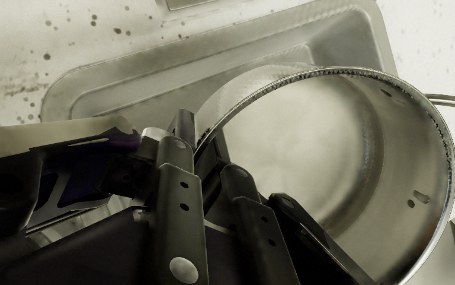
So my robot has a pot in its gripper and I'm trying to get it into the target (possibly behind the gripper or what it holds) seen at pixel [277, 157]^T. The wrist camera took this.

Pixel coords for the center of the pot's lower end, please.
x=277, y=161

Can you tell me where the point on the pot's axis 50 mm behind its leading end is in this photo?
x=311, y=204

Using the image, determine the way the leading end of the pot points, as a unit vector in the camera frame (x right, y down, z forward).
[-0.19, -0.34, 0.92]

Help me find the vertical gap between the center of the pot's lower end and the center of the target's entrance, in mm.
28.8 mm

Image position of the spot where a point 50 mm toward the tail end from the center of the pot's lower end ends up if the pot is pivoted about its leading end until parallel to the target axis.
x=332, y=169

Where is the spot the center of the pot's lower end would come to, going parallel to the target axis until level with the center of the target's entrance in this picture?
x=254, y=158

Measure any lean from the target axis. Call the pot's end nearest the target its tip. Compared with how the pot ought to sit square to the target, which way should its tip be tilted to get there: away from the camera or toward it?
Toward it

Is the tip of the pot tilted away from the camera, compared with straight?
Yes

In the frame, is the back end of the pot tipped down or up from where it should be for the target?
down

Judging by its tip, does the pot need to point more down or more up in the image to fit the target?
down

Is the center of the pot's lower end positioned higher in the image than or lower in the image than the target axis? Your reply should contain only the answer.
lower

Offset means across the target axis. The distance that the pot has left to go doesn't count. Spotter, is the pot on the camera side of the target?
Yes

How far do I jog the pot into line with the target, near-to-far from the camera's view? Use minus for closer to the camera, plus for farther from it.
+17.4 mm
